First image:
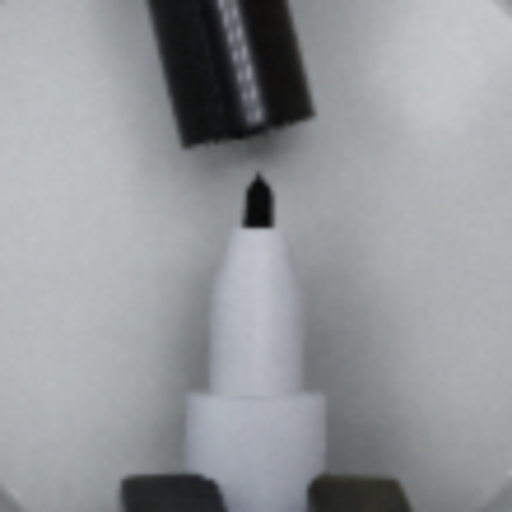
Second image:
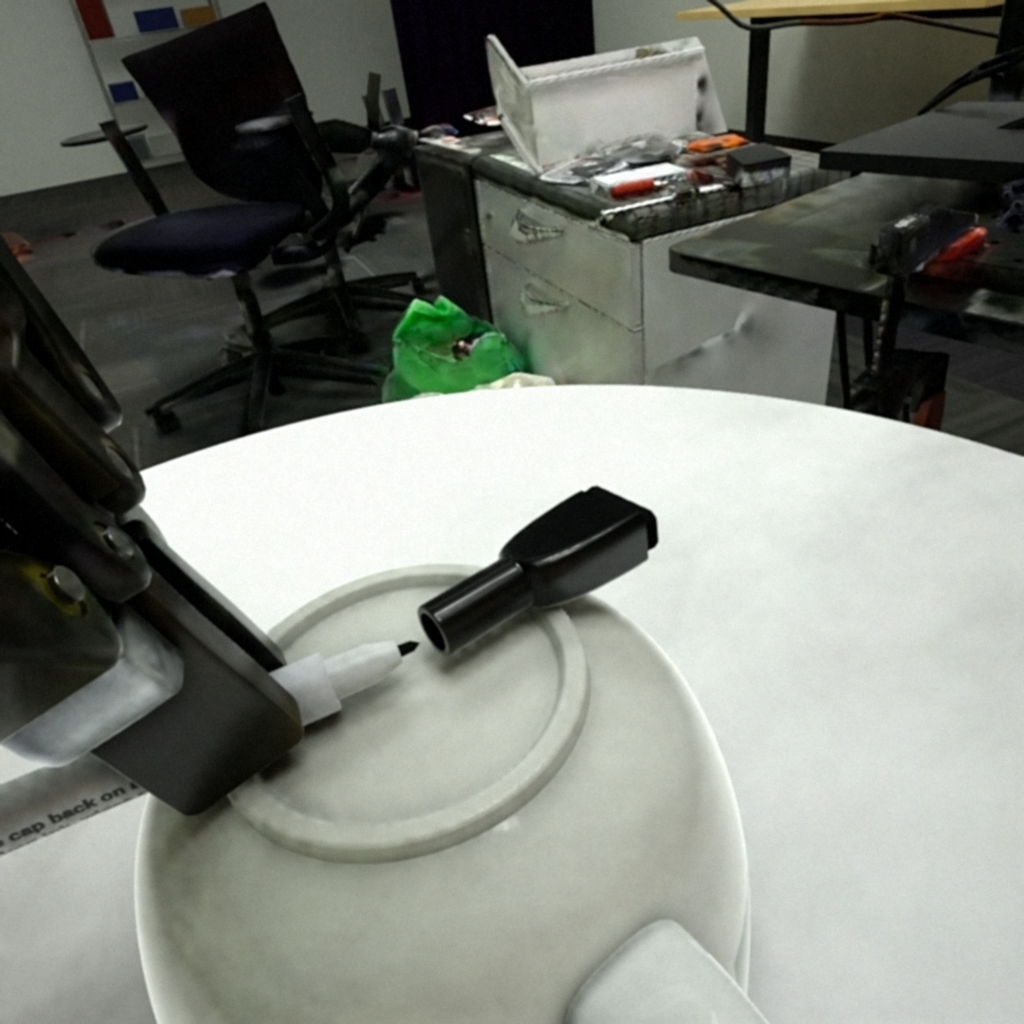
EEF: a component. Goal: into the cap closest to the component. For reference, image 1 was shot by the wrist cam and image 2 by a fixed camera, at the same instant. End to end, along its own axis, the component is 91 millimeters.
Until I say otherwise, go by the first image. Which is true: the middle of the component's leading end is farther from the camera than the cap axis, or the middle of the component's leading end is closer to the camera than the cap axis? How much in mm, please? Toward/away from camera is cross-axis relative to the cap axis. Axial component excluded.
0.4 mm farther
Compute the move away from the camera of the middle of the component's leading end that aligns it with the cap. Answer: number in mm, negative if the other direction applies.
-0.4
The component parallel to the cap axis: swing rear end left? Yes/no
No
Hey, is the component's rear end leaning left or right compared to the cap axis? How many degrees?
14.3 degrees left
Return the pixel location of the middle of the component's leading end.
x=259, y=172
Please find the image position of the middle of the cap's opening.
x=249, y=134
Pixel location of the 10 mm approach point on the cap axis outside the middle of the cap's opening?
x=281, y=269
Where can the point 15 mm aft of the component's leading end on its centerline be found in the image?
x=255, y=380
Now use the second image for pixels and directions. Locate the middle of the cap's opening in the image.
x=433, y=632
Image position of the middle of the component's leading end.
x=420, y=642
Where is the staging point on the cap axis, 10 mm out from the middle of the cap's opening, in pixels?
x=383, y=662
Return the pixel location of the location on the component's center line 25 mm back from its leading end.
x=277, y=703
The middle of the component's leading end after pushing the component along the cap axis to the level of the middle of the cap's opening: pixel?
x=433, y=634
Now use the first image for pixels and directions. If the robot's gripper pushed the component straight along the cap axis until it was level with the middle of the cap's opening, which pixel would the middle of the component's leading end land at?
x=250, y=134
